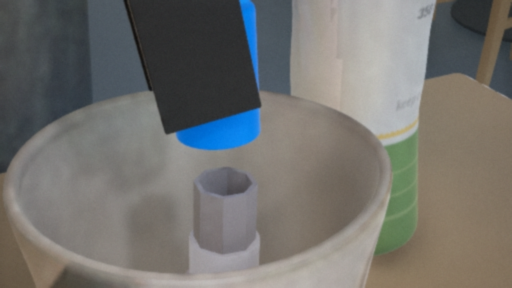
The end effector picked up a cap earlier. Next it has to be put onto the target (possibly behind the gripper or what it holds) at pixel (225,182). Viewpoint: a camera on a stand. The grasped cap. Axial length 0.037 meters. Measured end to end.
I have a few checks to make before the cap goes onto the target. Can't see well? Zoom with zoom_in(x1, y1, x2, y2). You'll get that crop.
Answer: zoom_in(170, 100, 330, 260)
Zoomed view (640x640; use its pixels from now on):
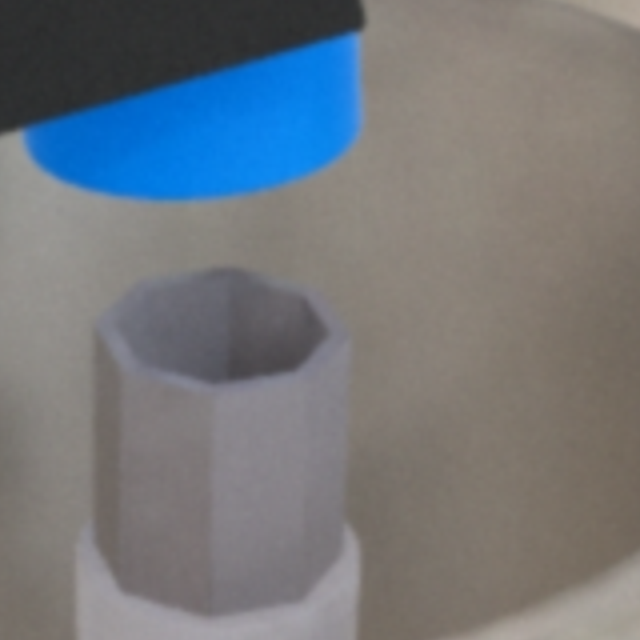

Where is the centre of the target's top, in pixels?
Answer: (222, 328)

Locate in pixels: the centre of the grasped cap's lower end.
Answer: (193, 130)

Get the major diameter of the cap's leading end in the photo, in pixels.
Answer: 337

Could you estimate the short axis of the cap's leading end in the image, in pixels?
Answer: 135

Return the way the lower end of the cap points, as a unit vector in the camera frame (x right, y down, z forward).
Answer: [0.04, 0.91, 0.42]

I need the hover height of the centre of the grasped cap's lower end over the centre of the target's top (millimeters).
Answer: 17.4

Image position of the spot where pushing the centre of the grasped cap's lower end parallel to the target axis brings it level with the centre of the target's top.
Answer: (190, 342)

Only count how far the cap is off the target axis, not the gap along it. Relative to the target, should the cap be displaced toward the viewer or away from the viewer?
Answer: Away from the viewer

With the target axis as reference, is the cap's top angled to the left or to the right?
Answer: Left

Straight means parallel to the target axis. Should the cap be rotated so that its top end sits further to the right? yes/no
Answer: yes

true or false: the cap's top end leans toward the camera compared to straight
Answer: false

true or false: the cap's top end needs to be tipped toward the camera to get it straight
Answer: true
